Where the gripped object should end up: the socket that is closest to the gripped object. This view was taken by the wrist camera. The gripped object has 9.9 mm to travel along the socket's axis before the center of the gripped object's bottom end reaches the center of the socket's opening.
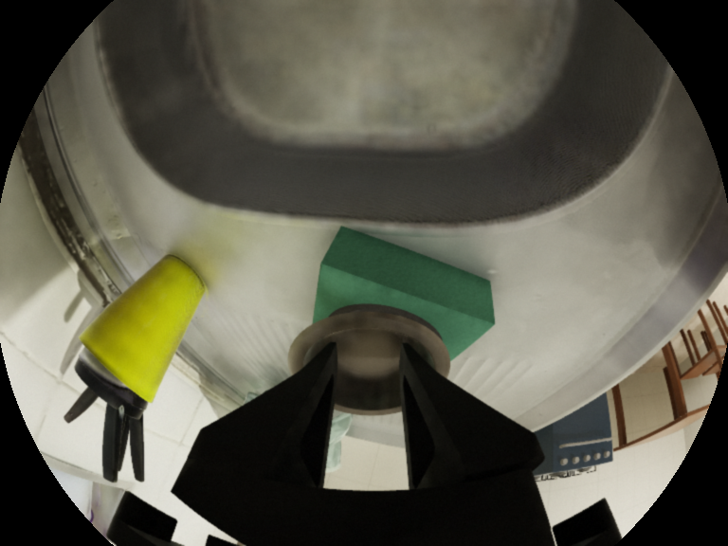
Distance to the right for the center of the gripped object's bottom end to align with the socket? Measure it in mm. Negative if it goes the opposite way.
+5.6
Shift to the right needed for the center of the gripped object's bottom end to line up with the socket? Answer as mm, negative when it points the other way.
+5.6
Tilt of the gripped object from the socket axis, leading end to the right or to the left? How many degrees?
left, 9°
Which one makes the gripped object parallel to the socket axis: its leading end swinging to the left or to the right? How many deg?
right, 9°
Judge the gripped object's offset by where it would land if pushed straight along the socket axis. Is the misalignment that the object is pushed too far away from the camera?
No
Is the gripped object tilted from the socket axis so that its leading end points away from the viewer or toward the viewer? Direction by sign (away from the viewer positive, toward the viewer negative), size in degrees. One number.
+17
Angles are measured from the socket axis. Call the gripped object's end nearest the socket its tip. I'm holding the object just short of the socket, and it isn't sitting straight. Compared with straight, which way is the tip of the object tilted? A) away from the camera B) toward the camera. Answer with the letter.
A
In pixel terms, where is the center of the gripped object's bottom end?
(369, 348)
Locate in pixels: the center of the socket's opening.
(382, 342)
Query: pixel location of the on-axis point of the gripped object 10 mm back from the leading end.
(368, 364)
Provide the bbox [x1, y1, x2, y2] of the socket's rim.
[332, 309, 435, 365]
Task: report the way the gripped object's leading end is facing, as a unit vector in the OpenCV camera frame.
[0.05, -0.48, 0.88]
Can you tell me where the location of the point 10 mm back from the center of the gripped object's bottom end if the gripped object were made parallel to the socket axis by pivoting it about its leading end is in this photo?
(364, 366)
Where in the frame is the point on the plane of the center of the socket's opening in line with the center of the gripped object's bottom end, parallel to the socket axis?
(374, 331)
